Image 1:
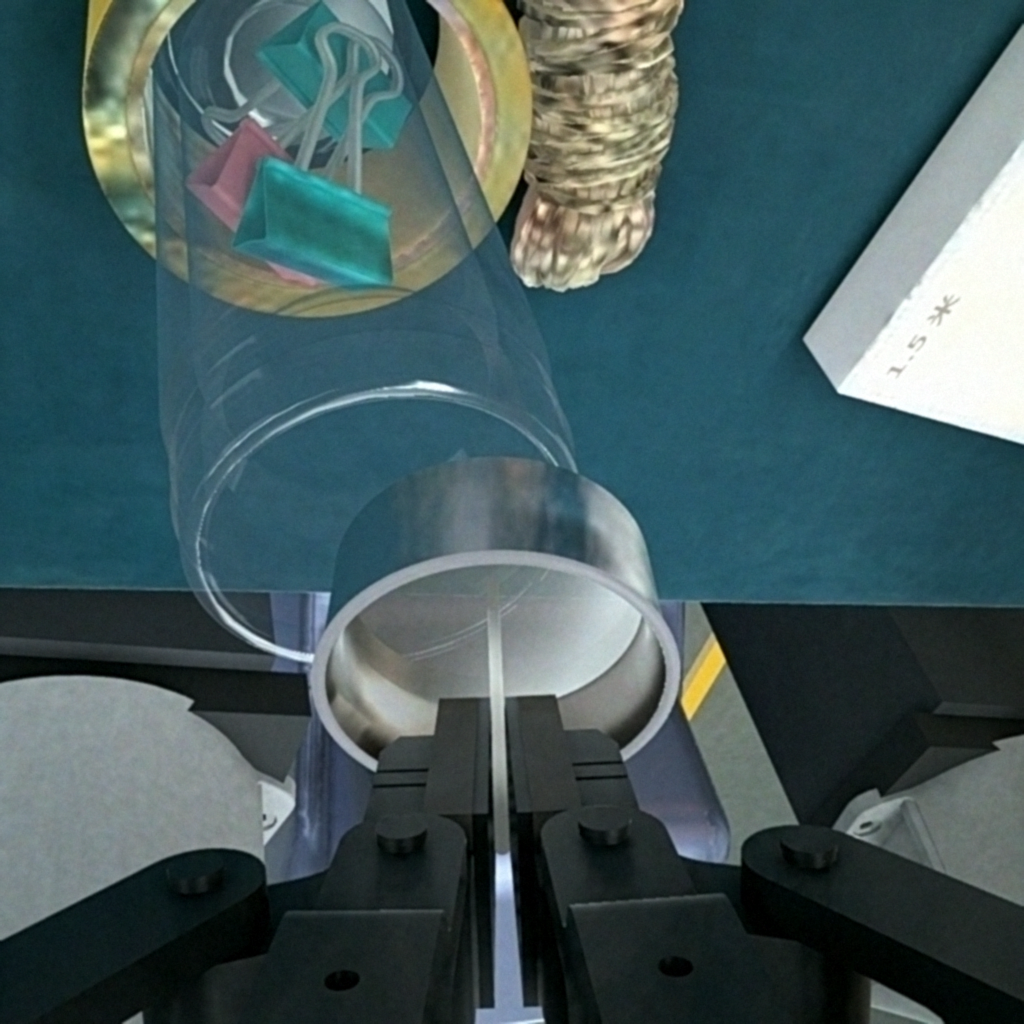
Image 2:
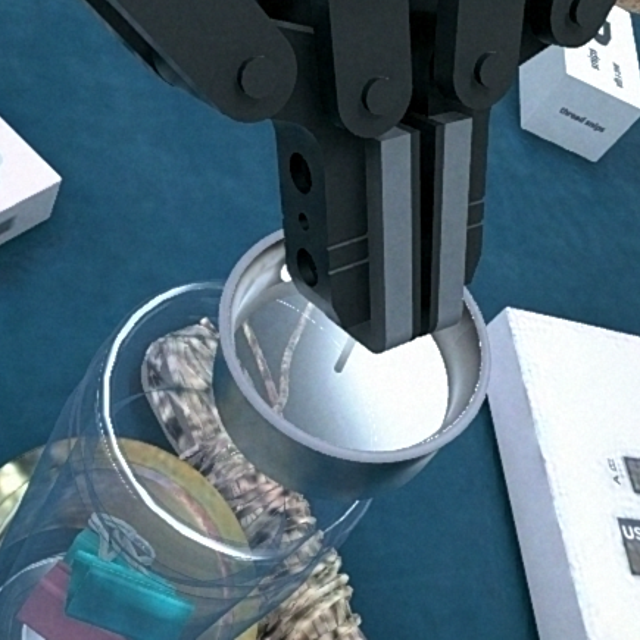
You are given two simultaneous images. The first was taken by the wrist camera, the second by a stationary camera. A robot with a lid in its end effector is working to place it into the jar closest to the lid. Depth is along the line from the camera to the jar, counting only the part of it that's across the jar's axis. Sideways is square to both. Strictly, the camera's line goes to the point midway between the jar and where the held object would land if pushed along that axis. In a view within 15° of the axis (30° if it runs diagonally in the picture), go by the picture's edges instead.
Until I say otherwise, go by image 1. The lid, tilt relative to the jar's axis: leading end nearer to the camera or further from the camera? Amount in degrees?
5.6 degrees further
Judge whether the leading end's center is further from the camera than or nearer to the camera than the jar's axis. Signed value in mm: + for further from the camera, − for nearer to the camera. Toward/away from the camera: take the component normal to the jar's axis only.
5.3
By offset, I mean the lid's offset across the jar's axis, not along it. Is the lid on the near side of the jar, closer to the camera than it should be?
No
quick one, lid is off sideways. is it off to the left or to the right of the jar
to the right
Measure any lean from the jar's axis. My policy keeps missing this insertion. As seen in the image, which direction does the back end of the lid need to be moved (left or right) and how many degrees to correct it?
Right, 10.0 degrees
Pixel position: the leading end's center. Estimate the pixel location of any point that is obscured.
(492, 579)
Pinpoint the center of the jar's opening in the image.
(389, 541)
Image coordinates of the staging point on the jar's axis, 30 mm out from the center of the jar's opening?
(422, 698)
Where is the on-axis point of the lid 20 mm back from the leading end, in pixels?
(496, 679)
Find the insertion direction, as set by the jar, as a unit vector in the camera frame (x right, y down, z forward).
[-0.22, -0.69, 0.69]
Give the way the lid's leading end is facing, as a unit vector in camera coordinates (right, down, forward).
[-0.04, -0.65, 0.76]
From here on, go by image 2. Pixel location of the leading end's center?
(330, 385)
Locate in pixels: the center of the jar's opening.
(248, 405)
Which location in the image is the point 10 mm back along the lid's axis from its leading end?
(342, 360)
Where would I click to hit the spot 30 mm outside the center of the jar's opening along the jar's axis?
(309, 328)
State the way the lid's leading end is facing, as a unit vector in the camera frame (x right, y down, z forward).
[-0.19, 0.63, 0.76]
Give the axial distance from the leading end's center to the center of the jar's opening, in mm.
7.9
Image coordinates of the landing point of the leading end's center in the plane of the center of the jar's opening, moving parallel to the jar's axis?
(314, 403)
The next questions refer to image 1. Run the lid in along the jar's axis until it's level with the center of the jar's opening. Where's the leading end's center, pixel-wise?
(481, 542)
